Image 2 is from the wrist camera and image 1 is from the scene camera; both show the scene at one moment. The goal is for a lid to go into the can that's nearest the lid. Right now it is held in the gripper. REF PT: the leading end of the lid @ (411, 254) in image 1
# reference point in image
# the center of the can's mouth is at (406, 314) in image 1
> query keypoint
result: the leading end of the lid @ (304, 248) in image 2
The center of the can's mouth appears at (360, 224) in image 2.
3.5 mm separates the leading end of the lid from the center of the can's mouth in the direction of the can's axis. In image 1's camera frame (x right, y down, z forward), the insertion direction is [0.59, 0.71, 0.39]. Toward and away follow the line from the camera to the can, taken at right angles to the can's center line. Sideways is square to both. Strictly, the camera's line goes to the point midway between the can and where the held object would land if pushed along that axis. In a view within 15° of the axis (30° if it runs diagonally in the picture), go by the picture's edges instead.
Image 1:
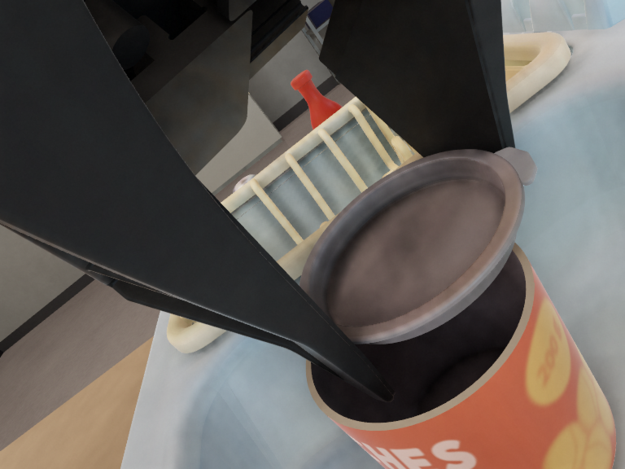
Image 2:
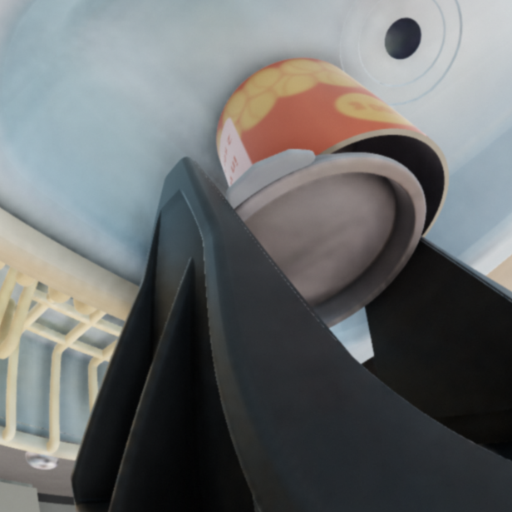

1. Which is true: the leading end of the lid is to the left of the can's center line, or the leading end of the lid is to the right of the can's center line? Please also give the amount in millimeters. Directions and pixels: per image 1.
right, 10.4 mm
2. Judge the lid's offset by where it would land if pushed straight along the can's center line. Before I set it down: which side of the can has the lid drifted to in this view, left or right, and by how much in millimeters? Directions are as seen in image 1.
Right, 10.4 millimeters
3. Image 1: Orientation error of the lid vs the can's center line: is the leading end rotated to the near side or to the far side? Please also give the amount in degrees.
far side, 3.0 deg
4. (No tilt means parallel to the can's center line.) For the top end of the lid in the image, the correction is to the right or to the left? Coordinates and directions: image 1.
right
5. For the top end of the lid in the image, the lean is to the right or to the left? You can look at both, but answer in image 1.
left
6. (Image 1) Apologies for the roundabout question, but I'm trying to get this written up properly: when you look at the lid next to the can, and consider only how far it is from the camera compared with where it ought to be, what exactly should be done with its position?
Move it closer to the camera
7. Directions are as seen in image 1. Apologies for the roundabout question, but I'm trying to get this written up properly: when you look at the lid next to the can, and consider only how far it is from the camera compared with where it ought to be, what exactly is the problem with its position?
It's too far from the camera
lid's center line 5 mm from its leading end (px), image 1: (402, 242)
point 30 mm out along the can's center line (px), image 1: (338, 228)
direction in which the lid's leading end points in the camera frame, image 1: [0.61, 0.67, 0.44]
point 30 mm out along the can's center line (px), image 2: (416, 306)
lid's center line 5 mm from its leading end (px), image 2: (312, 262)
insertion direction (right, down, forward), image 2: [-0.38, -0.61, 0.69]
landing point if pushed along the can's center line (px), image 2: (299, 239)
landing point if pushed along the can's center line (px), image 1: (418, 263)
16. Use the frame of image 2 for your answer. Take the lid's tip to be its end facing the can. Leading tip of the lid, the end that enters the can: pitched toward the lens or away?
Toward the lens
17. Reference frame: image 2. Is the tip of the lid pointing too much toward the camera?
Yes
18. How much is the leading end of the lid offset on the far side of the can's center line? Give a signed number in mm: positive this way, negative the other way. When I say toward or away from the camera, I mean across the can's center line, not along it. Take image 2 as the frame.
-8.5
